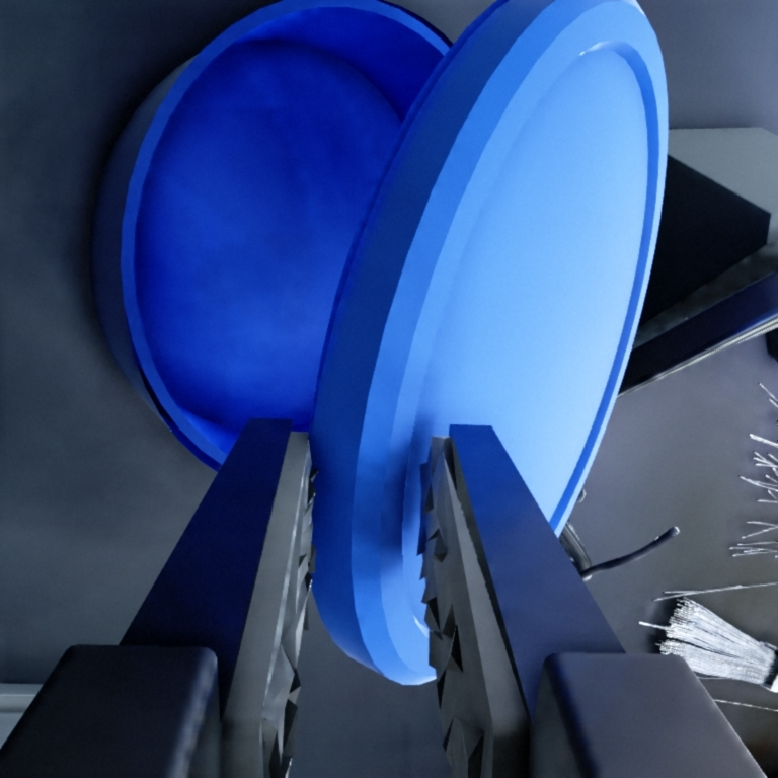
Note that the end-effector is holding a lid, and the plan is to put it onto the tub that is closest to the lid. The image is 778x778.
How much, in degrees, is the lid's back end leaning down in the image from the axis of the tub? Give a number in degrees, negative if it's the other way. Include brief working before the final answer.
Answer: Leading end at (504,344)
10 mm back along its center line: (567,362)
If it were straight, that would be at (559,359)
The difference has a component of 1.4 px down in the image
At about 7.0 px/mm, that's 1.4 / 7.0 = 0.2 mm
Its back end leans asin(0.2 / 10) = 1° that way, so its leading end points up in the image
Final answer: 1
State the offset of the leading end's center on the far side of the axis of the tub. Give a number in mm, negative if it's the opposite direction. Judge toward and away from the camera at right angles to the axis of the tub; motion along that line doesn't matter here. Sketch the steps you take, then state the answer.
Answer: Leading end at (504,344), tub at (357,262)
Gap along the axis ≈ 39.3 mm
Pushed straight on, it lands at (346,301)
Its miss has a component of 2.2 px toward the camera
Scale that way ≈ 4.09 px/mm
Offset = 2.2 / 4.09 = 0.5 mm
Final answer: -0.5
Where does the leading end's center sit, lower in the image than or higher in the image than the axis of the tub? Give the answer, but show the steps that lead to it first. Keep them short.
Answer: Leading end at (504,344), tub at (357,262)
Gap along the axis ≈ 39.3 mm
Pushed straight on, it lands at (346,301)
Its miss has a component of 40.7 px down in the image
Scale that way ≈ 5.31 px/mm
Offset = 40.7 / 5.31 = 7.7 mm
Final answer: Lower
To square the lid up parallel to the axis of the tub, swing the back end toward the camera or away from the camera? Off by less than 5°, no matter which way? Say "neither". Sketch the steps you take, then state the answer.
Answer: If it were straight, the lid would be seen about 52° from end-on
It's seen about 69° from end-on
Its back end leans 69 - 52 = 17° away from the camera, so its leading end points toward the camera
Final answer: Toward
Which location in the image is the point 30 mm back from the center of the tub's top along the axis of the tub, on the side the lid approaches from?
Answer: (474,286)
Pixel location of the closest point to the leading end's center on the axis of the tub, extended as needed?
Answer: (519,295)
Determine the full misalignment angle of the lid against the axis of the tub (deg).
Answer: 17°
